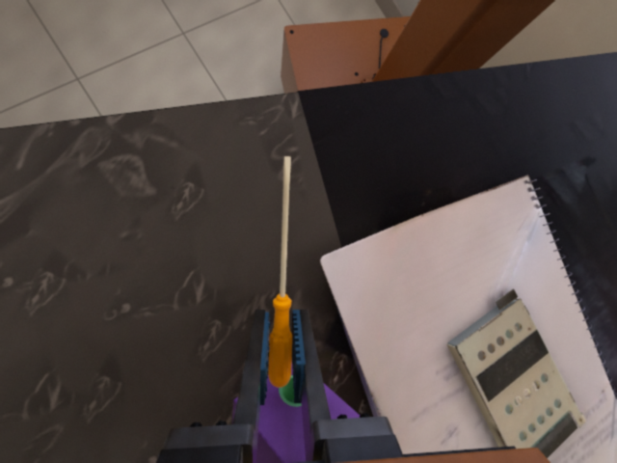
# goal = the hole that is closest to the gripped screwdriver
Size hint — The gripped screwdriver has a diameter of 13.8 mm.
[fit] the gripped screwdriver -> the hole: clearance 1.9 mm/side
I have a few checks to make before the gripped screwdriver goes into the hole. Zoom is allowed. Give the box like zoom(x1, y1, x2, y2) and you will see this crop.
zoom(210, 290, 370, 450)
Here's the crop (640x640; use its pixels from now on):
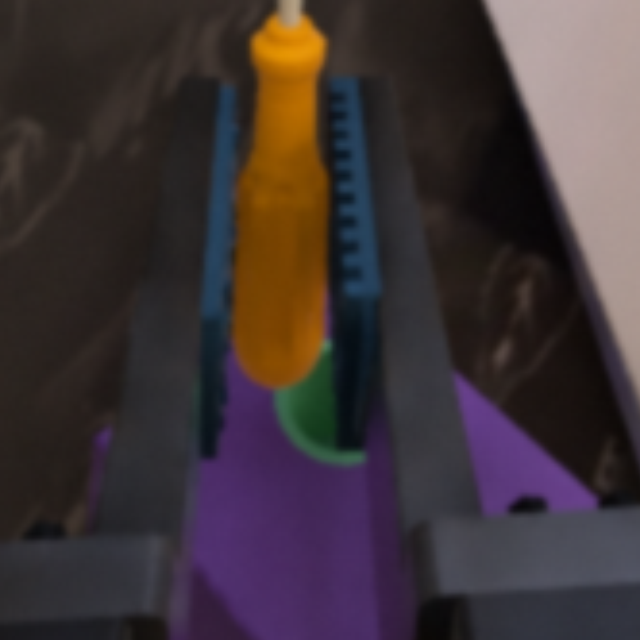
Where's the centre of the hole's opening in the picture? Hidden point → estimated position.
(341, 398)
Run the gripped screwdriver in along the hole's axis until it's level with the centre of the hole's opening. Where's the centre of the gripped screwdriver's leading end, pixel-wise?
(269, 418)
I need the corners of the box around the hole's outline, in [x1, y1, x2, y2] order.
[287, 350, 395, 451]
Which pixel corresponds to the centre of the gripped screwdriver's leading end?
(277, 366)
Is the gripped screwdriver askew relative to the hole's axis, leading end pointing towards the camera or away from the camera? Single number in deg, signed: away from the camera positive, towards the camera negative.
-6
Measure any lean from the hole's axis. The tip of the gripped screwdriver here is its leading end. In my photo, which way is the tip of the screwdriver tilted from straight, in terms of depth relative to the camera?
Toward the camera
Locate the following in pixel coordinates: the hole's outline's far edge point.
(348, 351)
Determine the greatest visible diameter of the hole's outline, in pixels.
109
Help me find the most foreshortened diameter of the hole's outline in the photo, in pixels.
99
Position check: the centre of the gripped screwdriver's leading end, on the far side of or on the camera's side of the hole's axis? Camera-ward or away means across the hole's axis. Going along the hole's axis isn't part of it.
Camera's side
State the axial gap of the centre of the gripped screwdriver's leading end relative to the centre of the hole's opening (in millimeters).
12
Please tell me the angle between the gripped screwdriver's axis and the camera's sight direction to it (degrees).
45
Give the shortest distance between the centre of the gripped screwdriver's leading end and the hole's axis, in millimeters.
12
